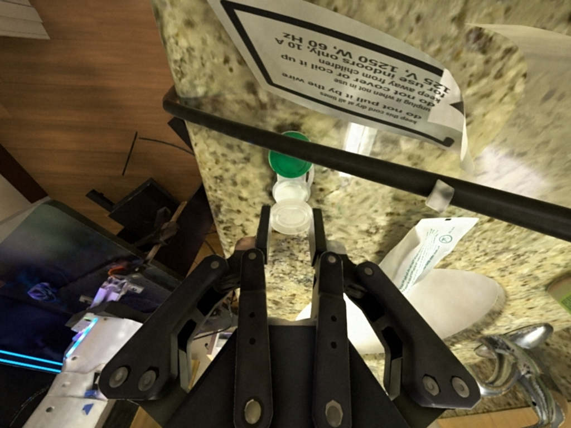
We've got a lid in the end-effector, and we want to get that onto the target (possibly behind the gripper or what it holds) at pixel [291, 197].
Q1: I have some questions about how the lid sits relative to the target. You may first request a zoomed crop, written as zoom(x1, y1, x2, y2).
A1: zoom(220, 170, 320, 270)
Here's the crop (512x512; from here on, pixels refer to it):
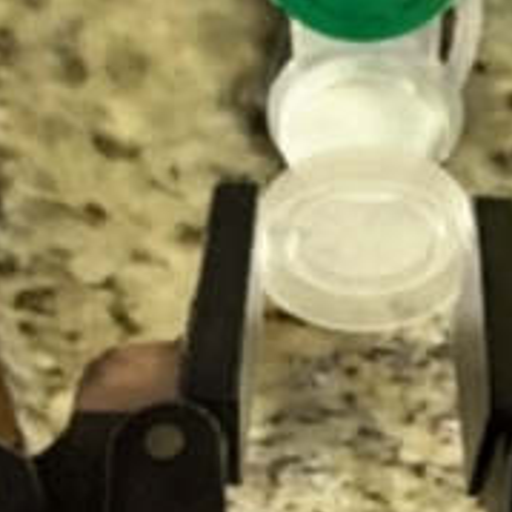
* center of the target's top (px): (363, 141)
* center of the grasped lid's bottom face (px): (364, 225)
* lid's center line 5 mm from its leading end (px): (363, 250)
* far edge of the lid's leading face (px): (362, 294)
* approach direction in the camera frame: [0.04, -0.63, 0.77]
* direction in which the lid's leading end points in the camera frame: [0.04, -0.72, 0.70]
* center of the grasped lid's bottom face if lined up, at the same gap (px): (361, 216)
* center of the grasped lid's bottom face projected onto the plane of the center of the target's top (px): (366, 149)
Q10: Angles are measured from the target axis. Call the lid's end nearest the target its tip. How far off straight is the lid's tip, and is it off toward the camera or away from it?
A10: 6°, toward the camera
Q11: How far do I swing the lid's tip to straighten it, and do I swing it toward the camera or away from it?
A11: 6°, away from the camera
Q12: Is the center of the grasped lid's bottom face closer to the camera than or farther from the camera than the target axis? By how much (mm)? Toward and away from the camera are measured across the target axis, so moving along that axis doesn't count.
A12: farther, 1.7 mm
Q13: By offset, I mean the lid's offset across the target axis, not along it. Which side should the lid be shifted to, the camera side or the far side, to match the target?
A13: The camera side, 1.7 mm.
